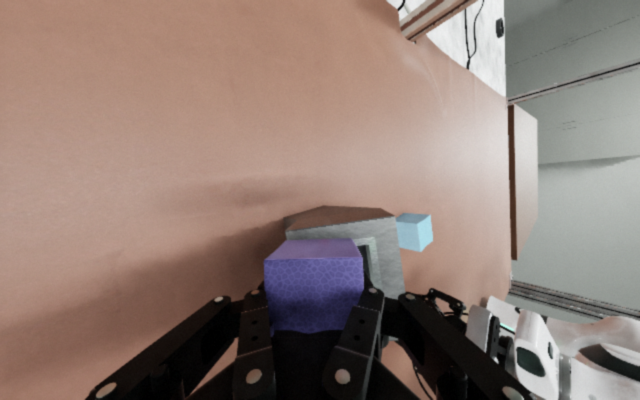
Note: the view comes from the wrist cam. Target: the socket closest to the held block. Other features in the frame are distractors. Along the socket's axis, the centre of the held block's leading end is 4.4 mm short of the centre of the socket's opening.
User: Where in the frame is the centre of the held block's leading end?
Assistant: (319, 272)
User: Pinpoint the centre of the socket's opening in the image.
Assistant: (339, 282)
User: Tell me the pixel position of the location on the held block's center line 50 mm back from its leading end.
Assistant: (315, 300)
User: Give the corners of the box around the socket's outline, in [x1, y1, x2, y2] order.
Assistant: [300, 244, 378, 317]
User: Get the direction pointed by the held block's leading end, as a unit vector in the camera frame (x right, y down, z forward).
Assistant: [0.05, 0.02, 1.00]
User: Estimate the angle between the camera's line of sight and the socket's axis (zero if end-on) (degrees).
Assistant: 27°
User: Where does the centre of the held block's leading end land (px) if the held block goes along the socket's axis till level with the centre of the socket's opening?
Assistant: (320, 270)
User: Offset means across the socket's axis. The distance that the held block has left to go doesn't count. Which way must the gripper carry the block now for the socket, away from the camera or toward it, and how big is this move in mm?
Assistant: Away from the camera, 8 mm.
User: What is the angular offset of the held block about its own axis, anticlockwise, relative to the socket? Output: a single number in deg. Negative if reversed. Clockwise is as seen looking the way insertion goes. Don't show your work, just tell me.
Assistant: -6
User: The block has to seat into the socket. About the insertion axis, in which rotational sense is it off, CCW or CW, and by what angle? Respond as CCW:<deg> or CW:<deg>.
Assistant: CW:6
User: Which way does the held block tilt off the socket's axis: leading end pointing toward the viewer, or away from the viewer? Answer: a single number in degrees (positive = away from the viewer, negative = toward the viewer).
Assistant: 5
